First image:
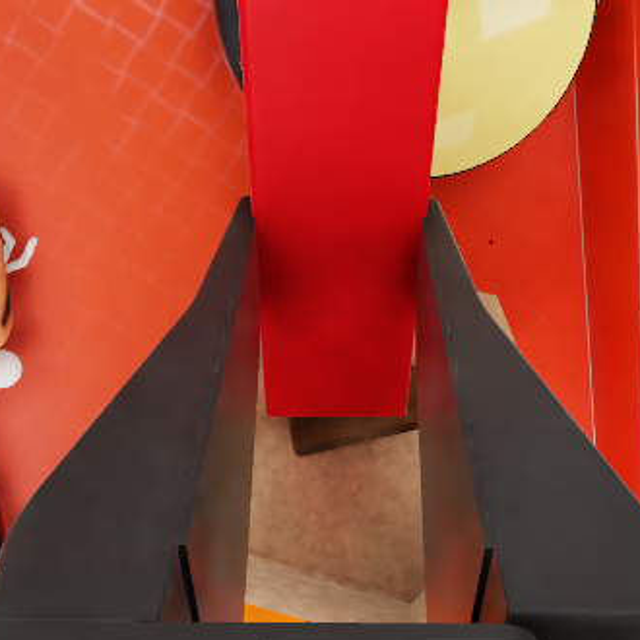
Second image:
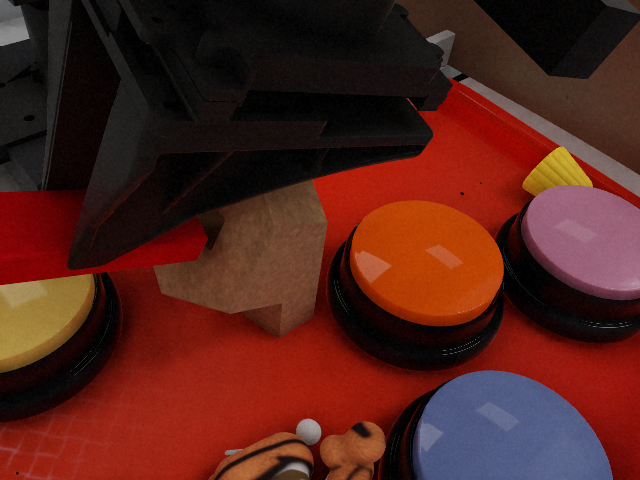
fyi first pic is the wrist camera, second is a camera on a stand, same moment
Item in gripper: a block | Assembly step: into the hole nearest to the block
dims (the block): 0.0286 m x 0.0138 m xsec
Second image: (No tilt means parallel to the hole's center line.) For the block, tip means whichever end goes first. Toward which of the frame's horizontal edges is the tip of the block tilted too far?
Toward the top edge
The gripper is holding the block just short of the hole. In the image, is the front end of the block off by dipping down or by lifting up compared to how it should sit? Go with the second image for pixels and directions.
up
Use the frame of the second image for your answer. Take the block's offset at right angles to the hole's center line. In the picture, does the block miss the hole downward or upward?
It misses downward in the picture.
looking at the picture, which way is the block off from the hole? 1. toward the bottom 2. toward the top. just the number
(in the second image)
1
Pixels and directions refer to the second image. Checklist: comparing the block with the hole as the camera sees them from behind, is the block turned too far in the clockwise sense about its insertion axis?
Yes
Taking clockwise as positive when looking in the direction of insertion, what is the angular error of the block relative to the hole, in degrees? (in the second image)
11°
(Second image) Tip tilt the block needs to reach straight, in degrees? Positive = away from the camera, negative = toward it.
+11°
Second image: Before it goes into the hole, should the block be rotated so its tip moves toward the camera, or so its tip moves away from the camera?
It should be rotated so its tip moves away from the camera.
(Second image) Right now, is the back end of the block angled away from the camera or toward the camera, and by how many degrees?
Away from the camera, 11 degrees
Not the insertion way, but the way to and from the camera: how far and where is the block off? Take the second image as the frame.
2 mm too close to the camera
